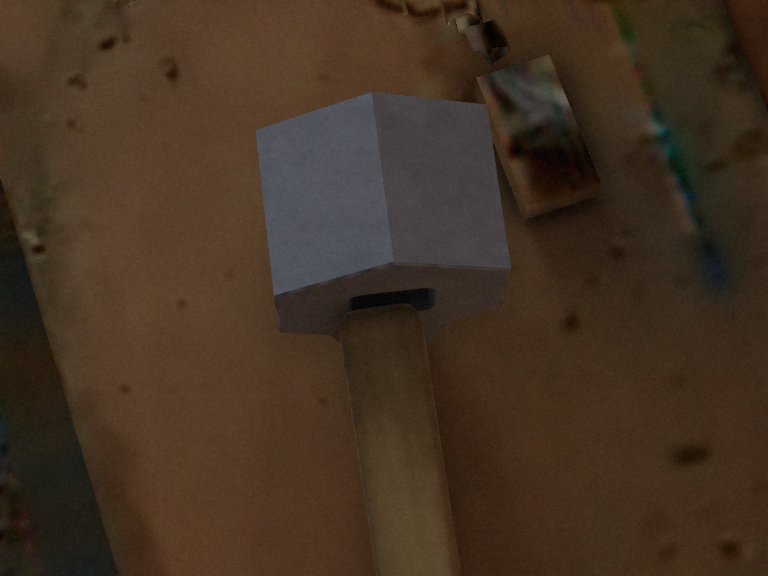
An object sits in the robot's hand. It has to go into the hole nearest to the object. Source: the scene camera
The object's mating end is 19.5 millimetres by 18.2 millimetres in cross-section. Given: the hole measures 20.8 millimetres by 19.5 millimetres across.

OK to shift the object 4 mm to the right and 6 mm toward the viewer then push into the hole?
Not yet. Tilt the object's back end 7° away from the viewer, pivoting on its leading end. Then make that move, and guide it straight in.

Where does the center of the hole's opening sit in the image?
(392, 303)

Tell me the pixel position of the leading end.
(378, 318)

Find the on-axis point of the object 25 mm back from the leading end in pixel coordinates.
(394, 417)

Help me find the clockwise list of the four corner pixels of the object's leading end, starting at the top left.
(340, 310), (416, 300), (415, 326), (342, 336)

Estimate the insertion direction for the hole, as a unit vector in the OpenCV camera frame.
[-0.12, -0.95, 0.28]

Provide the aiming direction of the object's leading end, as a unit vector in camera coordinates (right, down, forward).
[-0.14, -0.91, 0.39]

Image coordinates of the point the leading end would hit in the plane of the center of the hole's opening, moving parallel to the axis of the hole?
(377, 311)
